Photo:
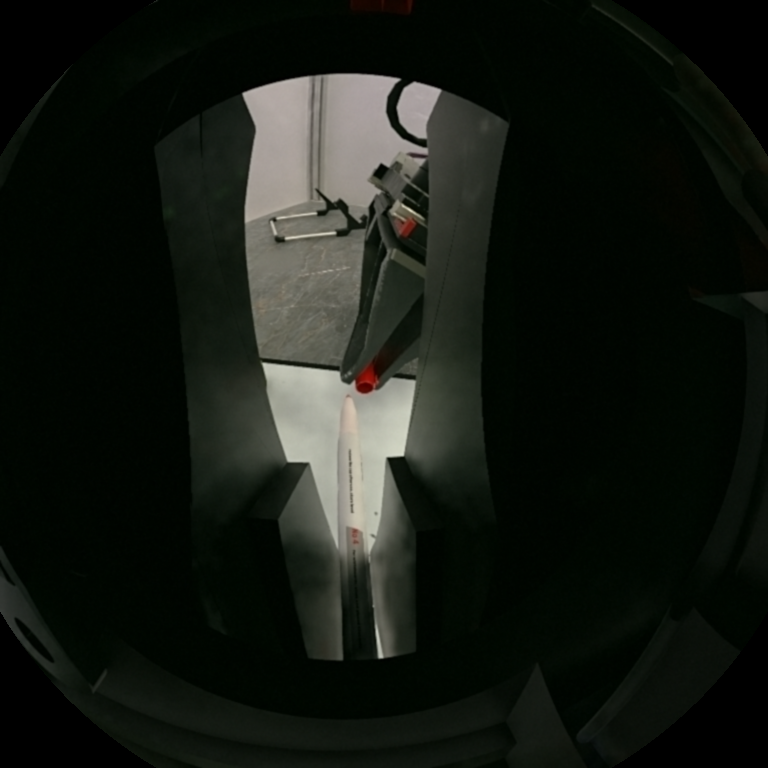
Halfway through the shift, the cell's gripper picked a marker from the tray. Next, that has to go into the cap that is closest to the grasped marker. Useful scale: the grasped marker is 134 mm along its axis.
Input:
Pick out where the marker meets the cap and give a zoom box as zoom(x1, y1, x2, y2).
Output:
zoom(300, 370, 400, 470)
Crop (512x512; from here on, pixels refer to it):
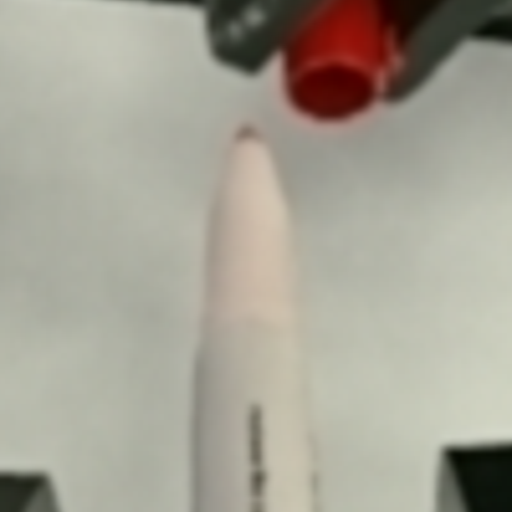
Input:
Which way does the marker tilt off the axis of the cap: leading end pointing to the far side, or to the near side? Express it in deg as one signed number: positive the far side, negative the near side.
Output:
11.1
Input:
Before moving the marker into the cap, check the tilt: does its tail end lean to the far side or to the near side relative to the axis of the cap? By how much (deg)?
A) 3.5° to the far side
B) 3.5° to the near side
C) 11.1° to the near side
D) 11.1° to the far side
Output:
C
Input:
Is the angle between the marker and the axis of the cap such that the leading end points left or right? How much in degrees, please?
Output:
Left, 0.2°
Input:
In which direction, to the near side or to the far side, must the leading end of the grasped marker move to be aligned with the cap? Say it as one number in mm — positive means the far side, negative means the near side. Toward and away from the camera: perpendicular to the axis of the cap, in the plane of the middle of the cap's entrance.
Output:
3
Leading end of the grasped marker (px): x=247, y=129
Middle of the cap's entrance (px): x=333, y=91
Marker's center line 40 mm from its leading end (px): x=253, y=423
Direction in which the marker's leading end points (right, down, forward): [-0.10, -0.58, 0.81]
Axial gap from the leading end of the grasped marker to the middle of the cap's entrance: 7 mm
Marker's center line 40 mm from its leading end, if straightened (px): x=257, y=476
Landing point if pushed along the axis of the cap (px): x=246, y=77
